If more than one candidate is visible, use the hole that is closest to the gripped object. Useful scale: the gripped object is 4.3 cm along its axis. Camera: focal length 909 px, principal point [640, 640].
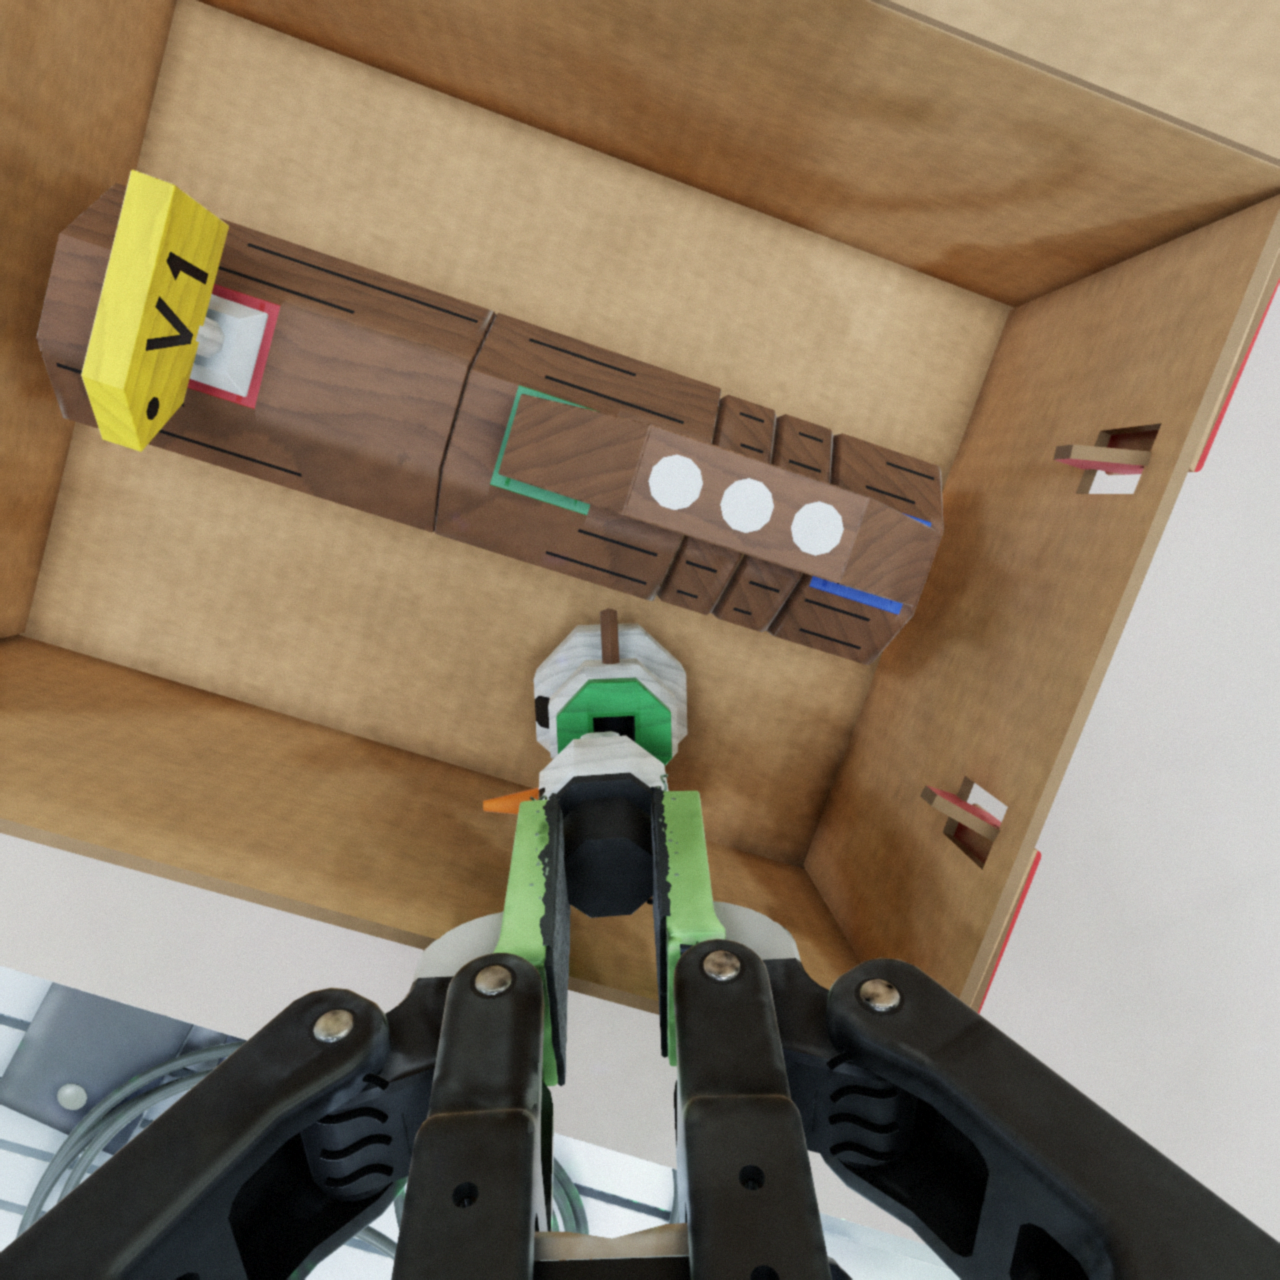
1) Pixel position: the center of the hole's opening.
[614, 738]

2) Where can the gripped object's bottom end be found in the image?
[600, 742]

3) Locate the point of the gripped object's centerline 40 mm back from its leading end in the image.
[607, 867]

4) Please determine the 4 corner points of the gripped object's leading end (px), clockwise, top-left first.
[583, 730], [615, 728], [617, 755], [585, 757]

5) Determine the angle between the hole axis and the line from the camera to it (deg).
15 degrees

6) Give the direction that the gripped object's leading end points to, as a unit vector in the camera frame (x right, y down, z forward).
[-0.07, -0.44, 0.90]

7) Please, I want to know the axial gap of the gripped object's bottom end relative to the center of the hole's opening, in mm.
5.4 mm

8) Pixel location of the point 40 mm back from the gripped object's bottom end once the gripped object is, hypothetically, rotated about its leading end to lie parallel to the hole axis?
[603, 805]

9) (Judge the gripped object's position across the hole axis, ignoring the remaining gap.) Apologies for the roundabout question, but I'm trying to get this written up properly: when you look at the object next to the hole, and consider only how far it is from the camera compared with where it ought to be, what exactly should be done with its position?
Move it farther from the camera

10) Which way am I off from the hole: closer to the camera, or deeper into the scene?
Closer to the camera.

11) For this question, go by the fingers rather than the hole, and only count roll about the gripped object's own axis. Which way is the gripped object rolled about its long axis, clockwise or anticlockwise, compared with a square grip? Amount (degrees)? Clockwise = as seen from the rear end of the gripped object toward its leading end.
anticlockwise, 1 degree

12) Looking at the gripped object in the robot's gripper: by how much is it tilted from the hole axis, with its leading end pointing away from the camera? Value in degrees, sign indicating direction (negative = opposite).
-17

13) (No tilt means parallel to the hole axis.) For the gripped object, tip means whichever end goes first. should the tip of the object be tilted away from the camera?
yes

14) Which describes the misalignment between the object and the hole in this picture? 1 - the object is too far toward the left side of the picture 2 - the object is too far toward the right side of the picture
1
